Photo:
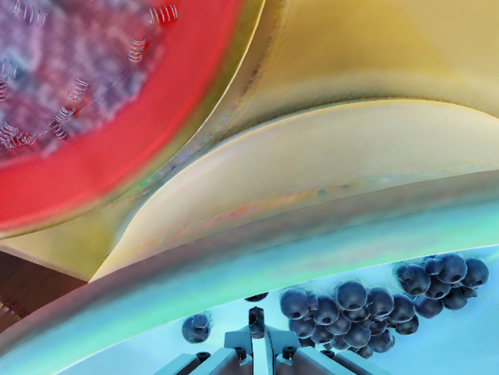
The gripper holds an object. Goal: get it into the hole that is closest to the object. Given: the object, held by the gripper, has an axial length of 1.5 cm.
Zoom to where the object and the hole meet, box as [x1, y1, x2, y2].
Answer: [210, 240, 310, 340]
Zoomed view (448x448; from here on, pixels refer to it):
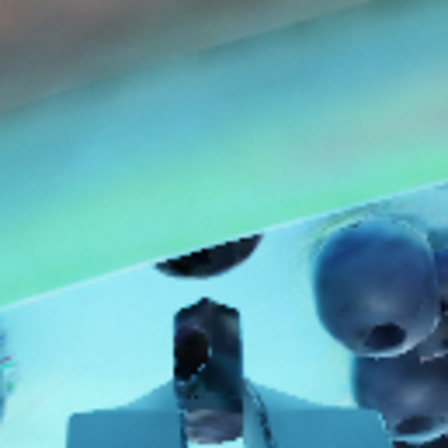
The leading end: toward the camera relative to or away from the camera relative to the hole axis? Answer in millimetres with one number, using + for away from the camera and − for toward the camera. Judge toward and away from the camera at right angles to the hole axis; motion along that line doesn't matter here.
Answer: 5.2
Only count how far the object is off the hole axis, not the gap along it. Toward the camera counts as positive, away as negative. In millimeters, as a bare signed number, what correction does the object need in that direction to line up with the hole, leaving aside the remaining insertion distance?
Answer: 5.2
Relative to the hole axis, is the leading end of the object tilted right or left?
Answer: right
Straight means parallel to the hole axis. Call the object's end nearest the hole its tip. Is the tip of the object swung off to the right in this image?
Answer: Yes.
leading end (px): [206, 302]
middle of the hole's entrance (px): [202, 255]
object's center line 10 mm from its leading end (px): [209, 382]
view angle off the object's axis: 63°
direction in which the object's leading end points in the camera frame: [-0.02, -0.73, 0.68]
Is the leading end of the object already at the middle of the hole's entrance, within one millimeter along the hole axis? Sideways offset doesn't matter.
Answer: no
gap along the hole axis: 3.2 mm
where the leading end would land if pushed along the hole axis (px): [202, 277]
